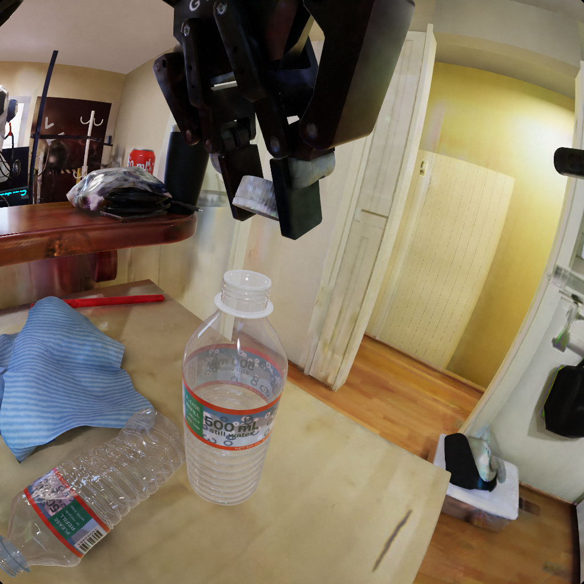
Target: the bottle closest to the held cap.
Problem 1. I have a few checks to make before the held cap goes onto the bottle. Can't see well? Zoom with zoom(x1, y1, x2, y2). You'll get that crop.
zoom(210, 150, 370, 310)
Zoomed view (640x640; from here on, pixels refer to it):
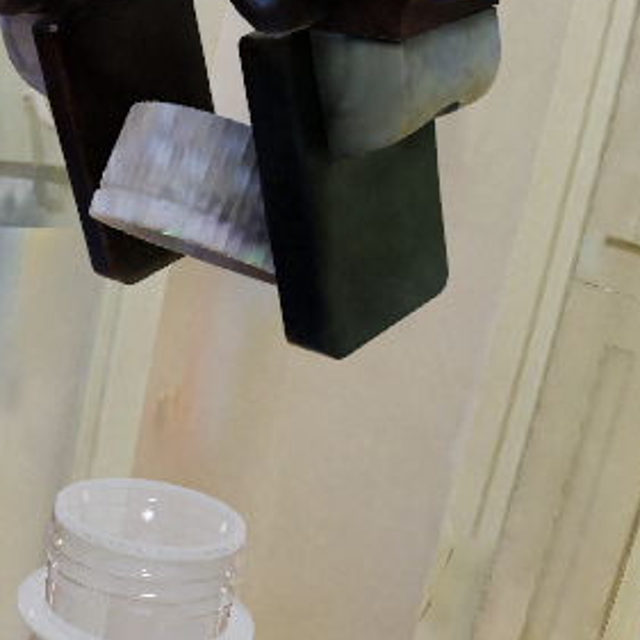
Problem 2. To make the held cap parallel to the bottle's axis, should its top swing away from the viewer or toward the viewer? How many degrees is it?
10.4° toward
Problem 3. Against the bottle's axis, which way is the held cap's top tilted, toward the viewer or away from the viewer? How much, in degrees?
10.4° away
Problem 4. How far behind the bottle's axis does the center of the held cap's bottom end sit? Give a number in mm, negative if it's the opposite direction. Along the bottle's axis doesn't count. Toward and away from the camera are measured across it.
+1.5
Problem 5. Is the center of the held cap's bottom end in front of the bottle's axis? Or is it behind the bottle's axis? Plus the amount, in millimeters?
1.5 mm behind
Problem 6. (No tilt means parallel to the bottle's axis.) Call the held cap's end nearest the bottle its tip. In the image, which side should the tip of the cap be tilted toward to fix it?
Right
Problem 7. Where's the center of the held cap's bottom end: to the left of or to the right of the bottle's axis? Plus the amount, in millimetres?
0.5 mm right
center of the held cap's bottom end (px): (204, 255)
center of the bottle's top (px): (152, 511)
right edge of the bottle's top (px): (248, 528)
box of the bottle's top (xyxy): [56, 477, 247, 551]
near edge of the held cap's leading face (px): (210, 249)
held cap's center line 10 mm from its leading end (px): (233, 179)
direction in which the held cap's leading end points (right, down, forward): [-0.35, 0.92, 0.16]
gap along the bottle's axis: 33.2 mm
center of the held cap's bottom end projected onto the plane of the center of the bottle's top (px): (156, 508)
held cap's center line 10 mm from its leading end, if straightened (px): (220, 175)
